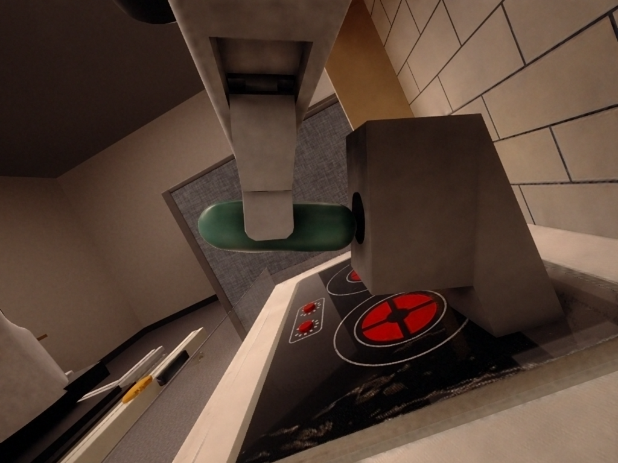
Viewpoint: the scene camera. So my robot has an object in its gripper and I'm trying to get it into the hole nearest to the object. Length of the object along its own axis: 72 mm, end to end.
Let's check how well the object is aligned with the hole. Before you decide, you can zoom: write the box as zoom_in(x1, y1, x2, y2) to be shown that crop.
zoom_in(160, 80, 420, 340)
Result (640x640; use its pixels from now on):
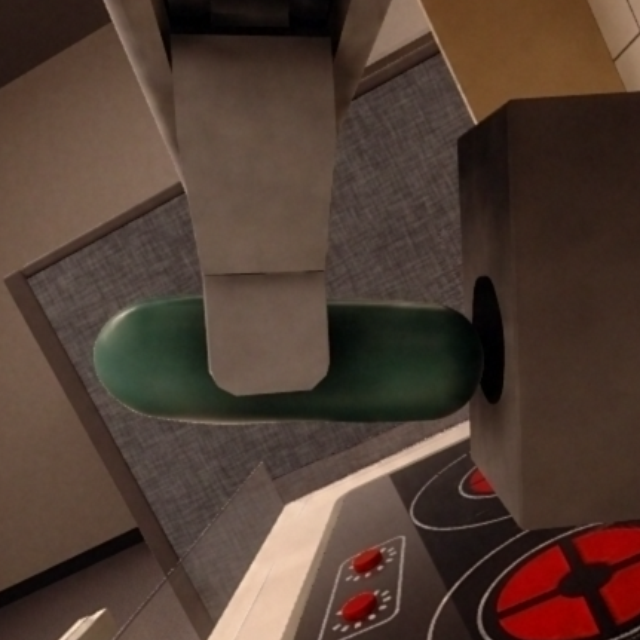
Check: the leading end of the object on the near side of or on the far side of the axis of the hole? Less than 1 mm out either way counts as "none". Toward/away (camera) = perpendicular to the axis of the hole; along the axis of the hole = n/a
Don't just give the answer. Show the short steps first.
Leading end at [480, 361], hole at [487, 338]
Gap along the axis ≈ 1.1 mm
Pushed straight in, it lands at [486, 360]
Its miss has a component of 2.5 px to the far side
Scale that way ≈ 1.2 px/mm
Offset = 2.5 / 1.2 = 2.1 mm
Answer: far side
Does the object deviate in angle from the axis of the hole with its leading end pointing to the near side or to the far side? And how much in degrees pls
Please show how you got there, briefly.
If it were straight, the object would be seen about 77° from end-on
It's seen about 71° from end-on
Its back end leans 77 - 71 = 6° to the near side, so its leading end points to the far side
Answer: 6° to the far side
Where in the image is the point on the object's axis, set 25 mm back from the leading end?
[354, 360]
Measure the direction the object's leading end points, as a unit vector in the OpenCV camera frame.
[0.99, 0.01, 0.16]
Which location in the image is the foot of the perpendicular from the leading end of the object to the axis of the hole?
[481, 338]
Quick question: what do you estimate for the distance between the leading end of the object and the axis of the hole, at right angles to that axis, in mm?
4.9
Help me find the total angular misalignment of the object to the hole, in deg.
8
